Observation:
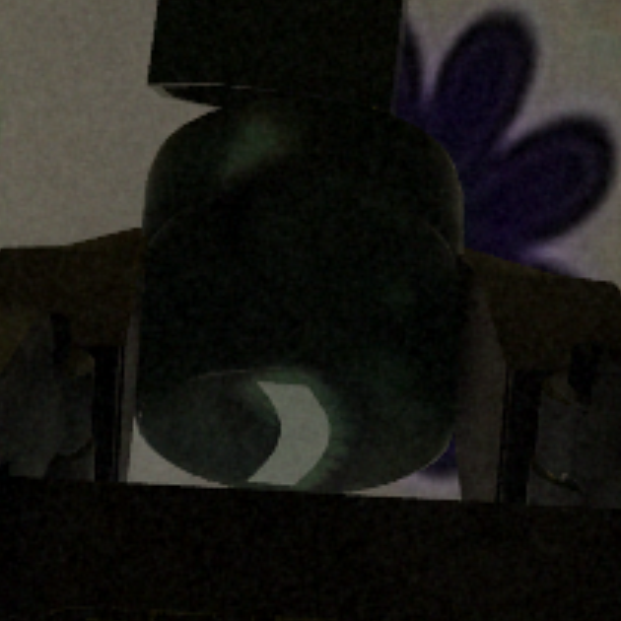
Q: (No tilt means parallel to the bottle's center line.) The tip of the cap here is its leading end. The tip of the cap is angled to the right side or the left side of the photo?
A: It is angled to the left side.

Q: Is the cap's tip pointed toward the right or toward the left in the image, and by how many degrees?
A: Toward the left, 4°

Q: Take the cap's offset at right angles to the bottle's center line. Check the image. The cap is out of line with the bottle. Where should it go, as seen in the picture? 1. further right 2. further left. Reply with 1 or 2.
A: 2

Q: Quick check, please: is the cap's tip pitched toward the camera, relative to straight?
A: No

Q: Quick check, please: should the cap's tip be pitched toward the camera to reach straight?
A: Yes
